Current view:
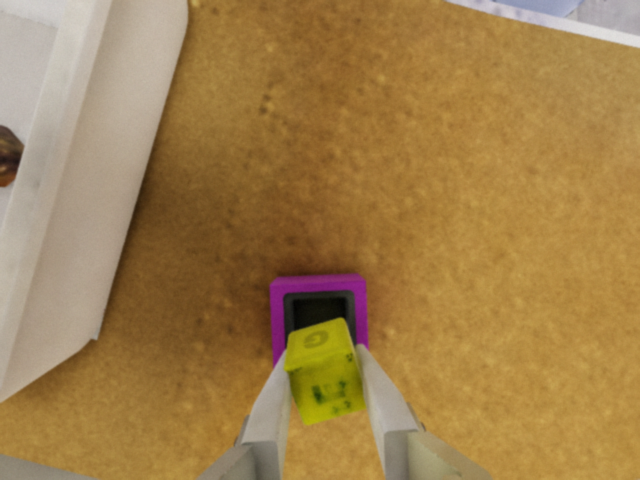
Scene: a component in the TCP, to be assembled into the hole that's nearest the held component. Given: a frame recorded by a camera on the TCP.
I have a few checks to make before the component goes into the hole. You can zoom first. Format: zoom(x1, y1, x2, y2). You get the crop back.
zoom(230, 260, 400, 430)
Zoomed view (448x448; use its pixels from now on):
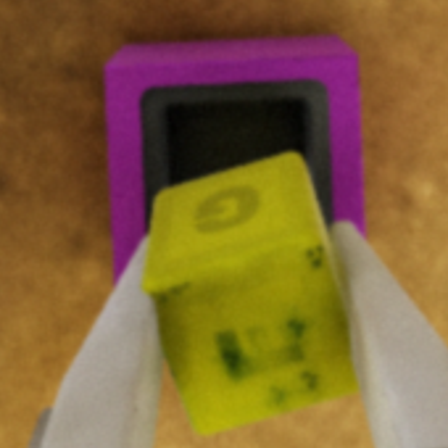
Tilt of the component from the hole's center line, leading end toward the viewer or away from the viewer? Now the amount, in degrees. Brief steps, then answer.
If it were straight, the component would be seen about 23° from end-on
It's seen about 33° from end-on
Its rear end leans 33 - 23 = 10° away from the viewer, so its leading end points toward the viewer
Answer: toward, 10°
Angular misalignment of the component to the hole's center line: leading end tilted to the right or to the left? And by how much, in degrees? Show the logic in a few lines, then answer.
Leading end at (248, 232)
30 mm back along its center line: (254, 320)
If it were straight, that would be at (252, 294)
The difference has a component of 0.6 px to the right
At about 4.99 px/mm, that's 0.6 / 4.99 = 0.1 mm
Its rear end leans asin(0.1 / 30) = 0° that way
Answer: 0°
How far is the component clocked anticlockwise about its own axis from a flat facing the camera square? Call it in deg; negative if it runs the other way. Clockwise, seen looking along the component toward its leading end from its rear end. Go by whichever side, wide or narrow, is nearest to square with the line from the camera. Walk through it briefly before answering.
Across its leading end, its midline runs from (177, 253) to (319, 211)
Square to the camera, that would run from (174, 237) to (322, 226)
So it's rolled about 14° anticlockwise
Answer: 14
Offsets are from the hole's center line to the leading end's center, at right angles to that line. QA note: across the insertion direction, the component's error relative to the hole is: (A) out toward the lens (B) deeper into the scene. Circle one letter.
B
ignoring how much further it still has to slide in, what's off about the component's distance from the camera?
it's too far
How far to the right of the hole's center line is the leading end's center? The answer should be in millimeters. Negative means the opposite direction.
2.0
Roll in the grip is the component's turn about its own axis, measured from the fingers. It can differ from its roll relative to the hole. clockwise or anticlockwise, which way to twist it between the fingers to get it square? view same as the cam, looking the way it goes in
clockwise
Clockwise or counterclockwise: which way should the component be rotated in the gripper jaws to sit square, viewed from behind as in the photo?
Clockwise
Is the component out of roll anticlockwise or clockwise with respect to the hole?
anticlockwise
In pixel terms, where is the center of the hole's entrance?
(237, 176)
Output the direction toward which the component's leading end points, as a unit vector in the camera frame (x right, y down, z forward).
[-0.03, -0.20, 0.98]
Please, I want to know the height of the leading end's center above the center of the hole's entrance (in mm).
19.4 mm
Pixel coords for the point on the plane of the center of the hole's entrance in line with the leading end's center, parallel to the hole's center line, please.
(246, 202)
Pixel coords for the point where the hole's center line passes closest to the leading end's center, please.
(238, 203)
